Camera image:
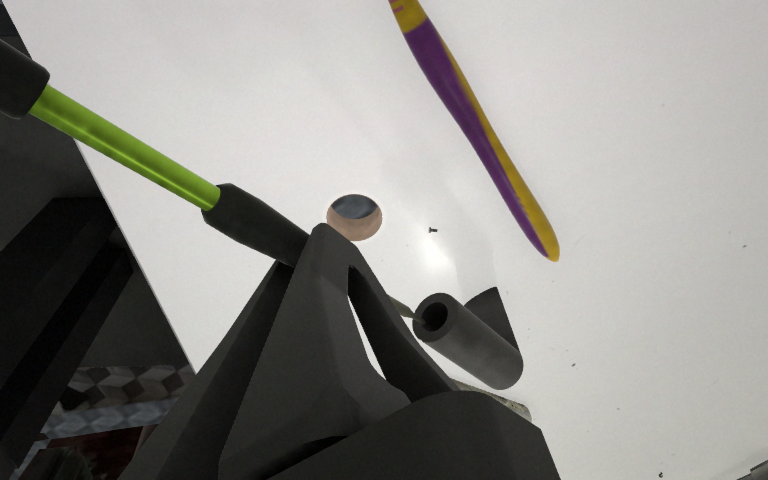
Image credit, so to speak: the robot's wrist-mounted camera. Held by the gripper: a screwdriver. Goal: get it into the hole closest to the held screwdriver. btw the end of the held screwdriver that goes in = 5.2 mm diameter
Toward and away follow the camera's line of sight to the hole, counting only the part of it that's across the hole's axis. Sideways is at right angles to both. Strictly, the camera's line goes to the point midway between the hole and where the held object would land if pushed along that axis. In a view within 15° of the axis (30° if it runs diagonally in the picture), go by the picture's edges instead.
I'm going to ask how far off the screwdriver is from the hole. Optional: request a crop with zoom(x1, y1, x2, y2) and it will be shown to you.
zoom(380, 280, 480, 380)
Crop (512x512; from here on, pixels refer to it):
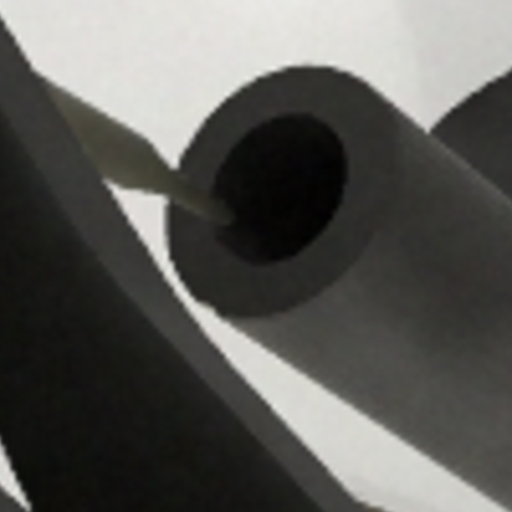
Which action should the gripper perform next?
Tilt the screwdriver's tail end 3° toward the top of the picture and 5° away from the viewer, pivoting on its leading end. Move the screwdriver 3.4 mm toward the top of the picture. Then slide it straight in.
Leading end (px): [232, 220]
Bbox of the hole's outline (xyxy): [209, 113, 346, 264]
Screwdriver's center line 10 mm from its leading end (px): [148, 171]
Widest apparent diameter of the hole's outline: 165 px
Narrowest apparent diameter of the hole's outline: 123 px
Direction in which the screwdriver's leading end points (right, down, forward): [0.59, 0.42, 0.69]
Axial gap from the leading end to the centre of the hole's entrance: 1.8 mm
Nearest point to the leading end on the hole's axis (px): [262, 177]
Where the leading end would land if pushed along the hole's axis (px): [247, 231]
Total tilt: 6°
